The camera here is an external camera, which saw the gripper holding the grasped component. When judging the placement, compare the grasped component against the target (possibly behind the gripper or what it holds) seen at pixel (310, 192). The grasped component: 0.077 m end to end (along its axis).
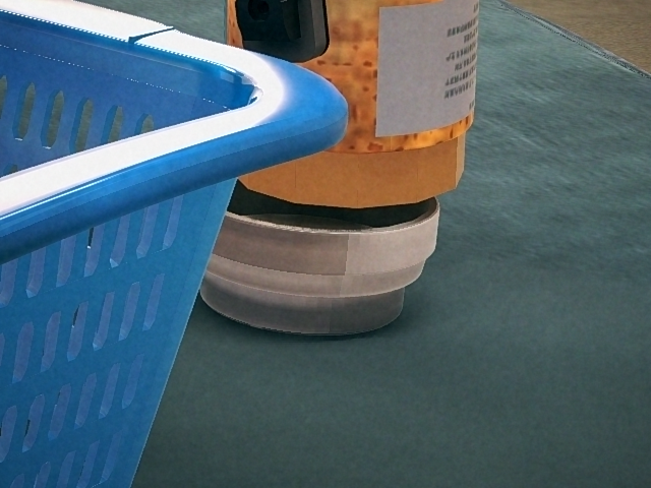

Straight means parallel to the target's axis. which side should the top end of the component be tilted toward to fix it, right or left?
right
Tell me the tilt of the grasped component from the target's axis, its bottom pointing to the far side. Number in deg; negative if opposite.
2
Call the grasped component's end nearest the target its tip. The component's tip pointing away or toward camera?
away
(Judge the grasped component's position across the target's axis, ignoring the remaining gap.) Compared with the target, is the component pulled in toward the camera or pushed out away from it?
Pushed out
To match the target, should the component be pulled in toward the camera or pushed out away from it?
Pulled in
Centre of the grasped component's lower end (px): (347, 170)
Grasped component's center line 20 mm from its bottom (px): (349, 98)
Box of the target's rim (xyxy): [193, 157, 429, 229]
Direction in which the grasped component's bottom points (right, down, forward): [-0.02, 0.94, 0.34]
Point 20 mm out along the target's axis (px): (316, 120)
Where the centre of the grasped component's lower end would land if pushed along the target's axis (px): (345, 190)
